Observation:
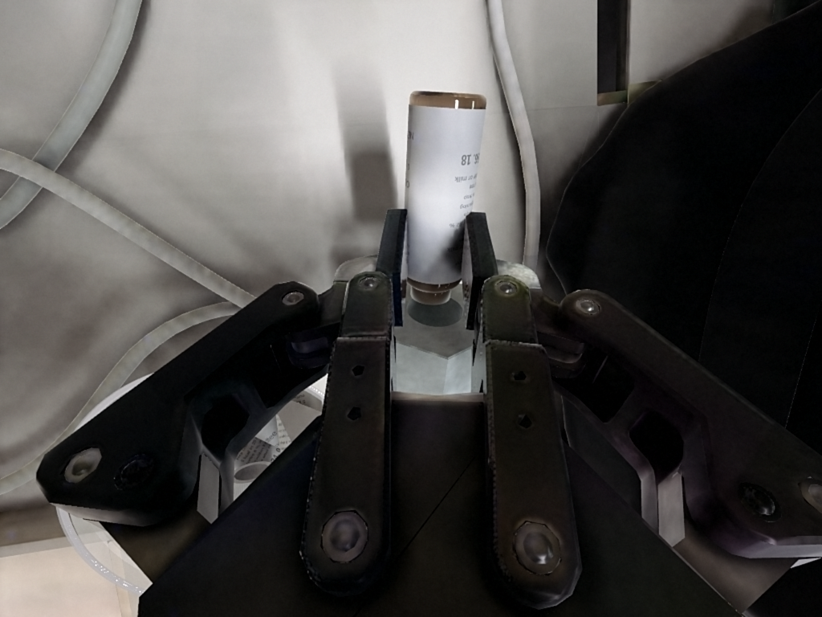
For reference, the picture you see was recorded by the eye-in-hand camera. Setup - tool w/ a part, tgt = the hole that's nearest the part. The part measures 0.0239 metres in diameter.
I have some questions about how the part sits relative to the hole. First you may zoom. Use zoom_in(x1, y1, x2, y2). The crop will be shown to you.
zoom_in(210, 30, 640, 460)
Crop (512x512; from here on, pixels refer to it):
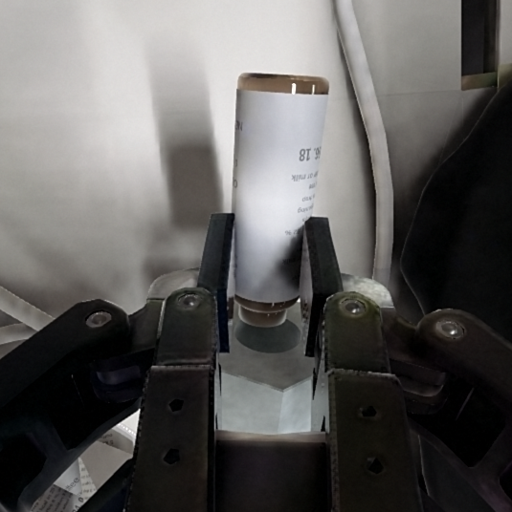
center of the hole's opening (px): (267, 332)
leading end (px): (262, 315)
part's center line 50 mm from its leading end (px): (276, 157)
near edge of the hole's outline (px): (265, 352)
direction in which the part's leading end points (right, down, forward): [-0.05, 0.86, 0.51]
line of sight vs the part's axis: 62°
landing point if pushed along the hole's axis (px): (259, 343)
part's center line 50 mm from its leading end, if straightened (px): (278, 160)

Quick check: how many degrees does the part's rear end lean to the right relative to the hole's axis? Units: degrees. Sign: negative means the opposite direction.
-1

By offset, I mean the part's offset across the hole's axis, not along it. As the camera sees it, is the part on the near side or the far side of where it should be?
the near side

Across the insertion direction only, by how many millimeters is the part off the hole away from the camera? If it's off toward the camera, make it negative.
-7.2 mm

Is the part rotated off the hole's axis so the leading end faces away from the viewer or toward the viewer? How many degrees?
toward, 4°
